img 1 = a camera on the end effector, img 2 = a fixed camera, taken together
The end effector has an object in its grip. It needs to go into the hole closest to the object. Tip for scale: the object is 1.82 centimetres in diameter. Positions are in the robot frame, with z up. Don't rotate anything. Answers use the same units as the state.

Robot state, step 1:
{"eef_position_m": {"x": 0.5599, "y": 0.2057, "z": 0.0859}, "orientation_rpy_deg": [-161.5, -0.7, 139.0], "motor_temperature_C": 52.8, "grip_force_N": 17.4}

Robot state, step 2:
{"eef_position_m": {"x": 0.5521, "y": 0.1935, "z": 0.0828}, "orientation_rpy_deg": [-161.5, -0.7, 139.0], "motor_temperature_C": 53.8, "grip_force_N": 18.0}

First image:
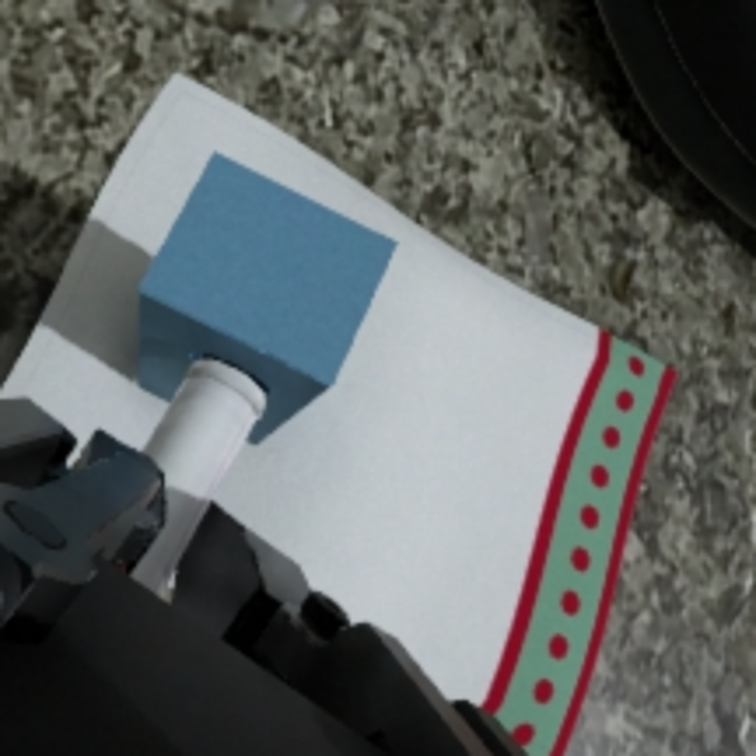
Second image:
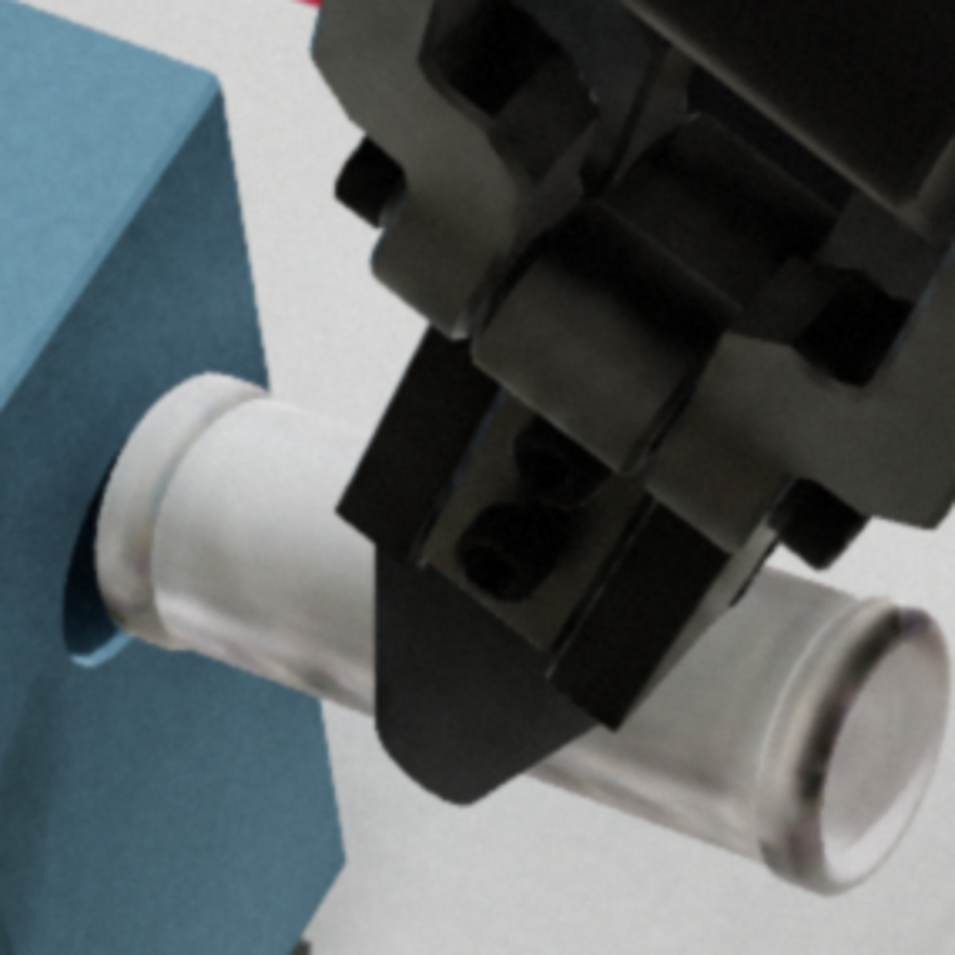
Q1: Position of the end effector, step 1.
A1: {"x": 0.5599, "y": 0.2057, "z": 0.0859}
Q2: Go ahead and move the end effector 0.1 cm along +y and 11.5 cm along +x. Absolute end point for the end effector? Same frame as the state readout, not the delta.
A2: {"x": 0.6671, "y": 0.1945, "z": 0.0828}
